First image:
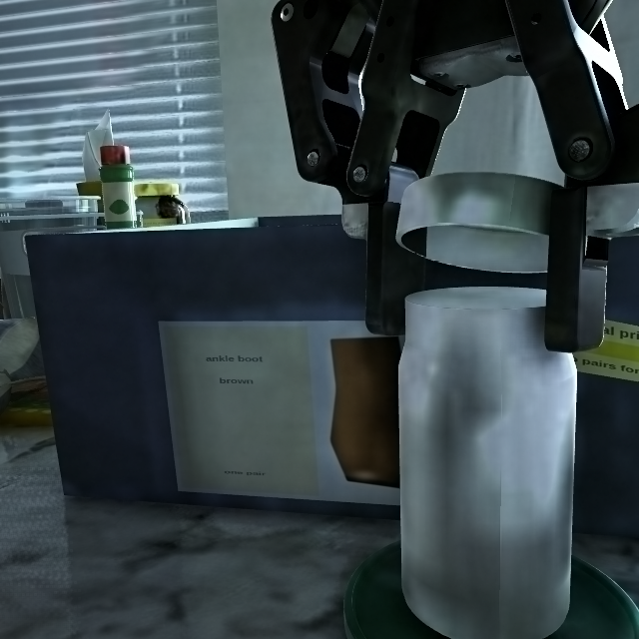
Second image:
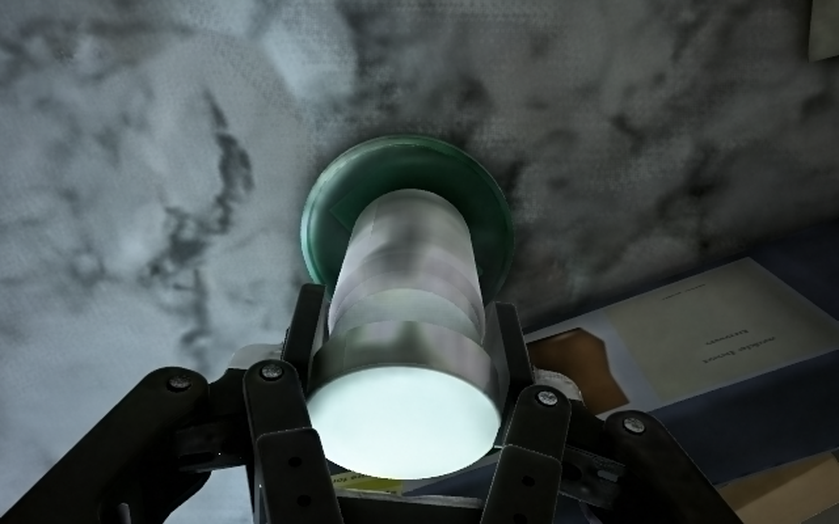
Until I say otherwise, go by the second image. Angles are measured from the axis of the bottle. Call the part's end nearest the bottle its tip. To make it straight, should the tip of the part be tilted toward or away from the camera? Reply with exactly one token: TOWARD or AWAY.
AWAY
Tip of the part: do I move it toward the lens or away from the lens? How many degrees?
Away from the lens, 20°
